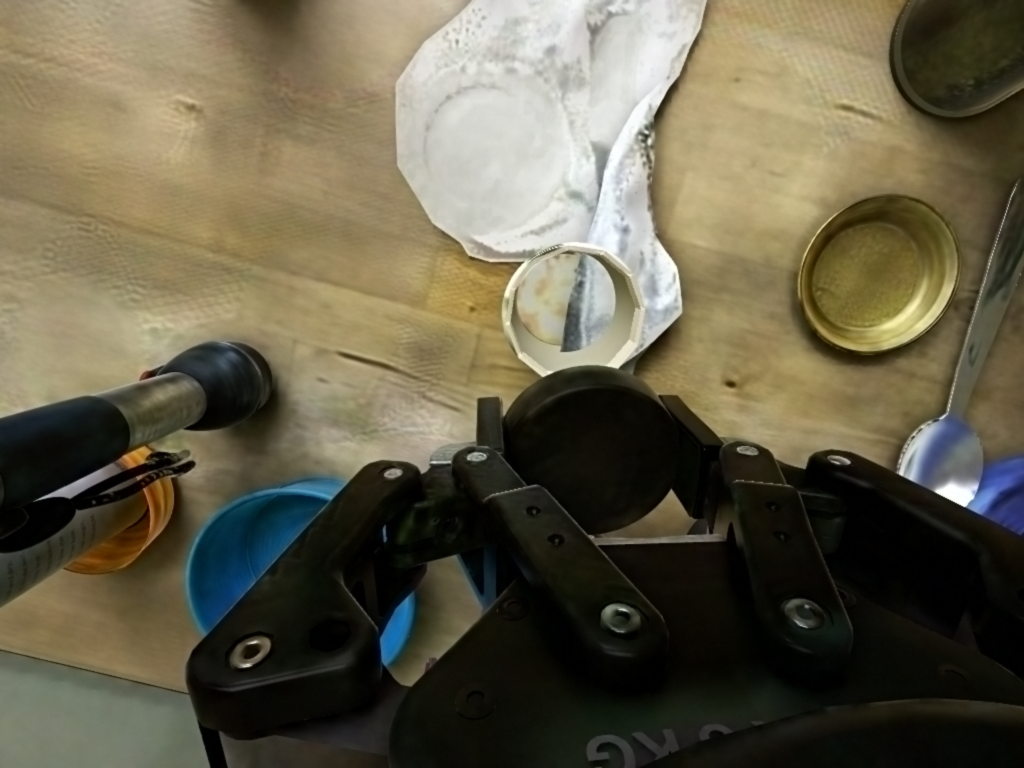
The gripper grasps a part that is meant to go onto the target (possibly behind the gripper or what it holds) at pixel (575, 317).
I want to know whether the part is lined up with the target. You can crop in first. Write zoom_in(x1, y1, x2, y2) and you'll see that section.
zoom_in(280, 168, 880, 768)
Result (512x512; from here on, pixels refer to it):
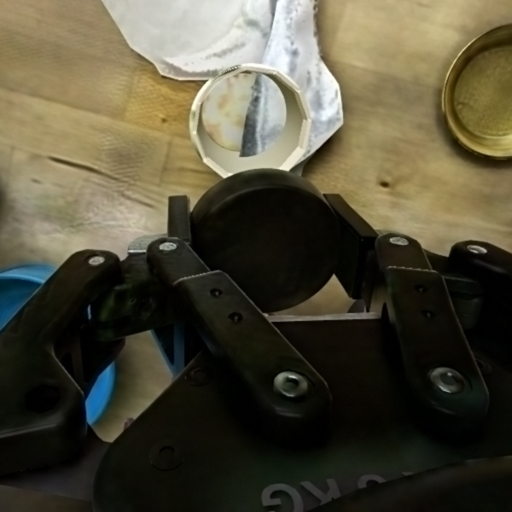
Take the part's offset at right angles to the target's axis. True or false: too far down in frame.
True
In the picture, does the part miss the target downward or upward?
It misses downward in the picture.
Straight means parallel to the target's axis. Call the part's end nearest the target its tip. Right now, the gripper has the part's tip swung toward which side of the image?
Left
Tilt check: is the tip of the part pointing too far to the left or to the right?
left
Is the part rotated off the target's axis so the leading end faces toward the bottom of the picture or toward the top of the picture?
Up
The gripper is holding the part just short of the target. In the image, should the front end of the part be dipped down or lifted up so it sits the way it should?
down
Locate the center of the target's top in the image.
[251, 127]
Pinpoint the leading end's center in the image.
[259, 233]
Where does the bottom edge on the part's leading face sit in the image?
[253, 291]
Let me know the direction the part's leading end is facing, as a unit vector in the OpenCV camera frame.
[-0.07, -0.44, 0.90]
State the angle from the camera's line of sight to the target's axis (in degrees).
7°
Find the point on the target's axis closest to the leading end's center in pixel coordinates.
[257, 132]
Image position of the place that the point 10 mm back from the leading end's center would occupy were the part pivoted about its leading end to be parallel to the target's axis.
[262, 242]
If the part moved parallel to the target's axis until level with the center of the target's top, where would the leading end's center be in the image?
[253, 216]
